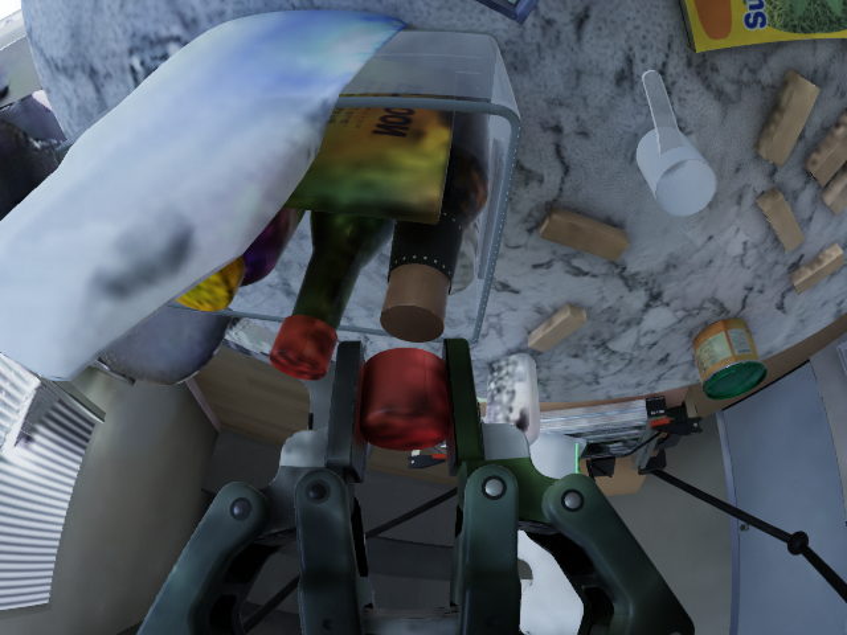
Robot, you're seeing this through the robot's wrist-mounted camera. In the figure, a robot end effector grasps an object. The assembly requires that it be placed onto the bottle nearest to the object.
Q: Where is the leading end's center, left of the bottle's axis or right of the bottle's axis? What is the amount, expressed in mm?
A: 0.6 mm right
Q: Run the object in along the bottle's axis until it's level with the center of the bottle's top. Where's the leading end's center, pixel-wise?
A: (413, 325)
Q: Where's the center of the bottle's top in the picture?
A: (411, 325)
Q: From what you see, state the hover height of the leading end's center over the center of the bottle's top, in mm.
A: 17.6
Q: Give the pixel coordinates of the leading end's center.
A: (405, 373)
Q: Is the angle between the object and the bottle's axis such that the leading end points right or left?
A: left
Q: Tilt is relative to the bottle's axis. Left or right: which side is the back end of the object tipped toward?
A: Right
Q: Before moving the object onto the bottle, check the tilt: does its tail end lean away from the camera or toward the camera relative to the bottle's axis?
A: toward
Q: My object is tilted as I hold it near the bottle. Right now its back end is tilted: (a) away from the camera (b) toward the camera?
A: b
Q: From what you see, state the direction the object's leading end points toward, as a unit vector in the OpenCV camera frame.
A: [-0.04, -0.73, 0.69]
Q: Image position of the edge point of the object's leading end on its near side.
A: (408, 346)
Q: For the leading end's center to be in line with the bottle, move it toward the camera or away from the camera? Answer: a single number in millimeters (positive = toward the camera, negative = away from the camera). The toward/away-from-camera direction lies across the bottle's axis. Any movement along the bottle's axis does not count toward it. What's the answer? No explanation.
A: +0.1
